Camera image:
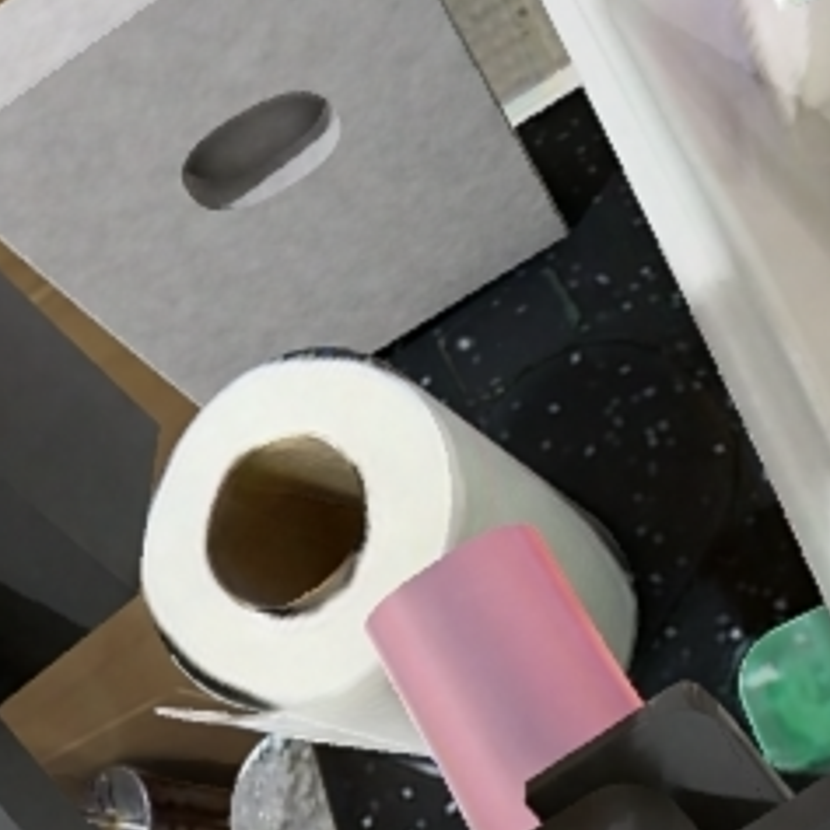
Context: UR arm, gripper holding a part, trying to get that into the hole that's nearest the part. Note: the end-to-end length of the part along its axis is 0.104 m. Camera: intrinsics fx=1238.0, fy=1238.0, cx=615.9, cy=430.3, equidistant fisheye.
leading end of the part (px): (453, 585)
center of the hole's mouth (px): (261, 152)
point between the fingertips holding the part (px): (590, 802)
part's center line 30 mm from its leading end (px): (535, 729)
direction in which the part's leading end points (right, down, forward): [-0.50, -0.73, 0.47]
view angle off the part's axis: 64 degrees
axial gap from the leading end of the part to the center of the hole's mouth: 124 mm
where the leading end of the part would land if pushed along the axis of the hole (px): (255, 138)
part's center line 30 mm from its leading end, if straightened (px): (524, 734)

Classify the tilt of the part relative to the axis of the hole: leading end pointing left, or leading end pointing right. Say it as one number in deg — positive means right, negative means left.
-4

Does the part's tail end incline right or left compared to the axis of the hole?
right

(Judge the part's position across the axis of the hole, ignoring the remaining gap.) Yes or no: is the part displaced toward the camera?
Yes

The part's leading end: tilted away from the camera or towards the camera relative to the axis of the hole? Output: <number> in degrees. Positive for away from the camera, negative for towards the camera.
-1
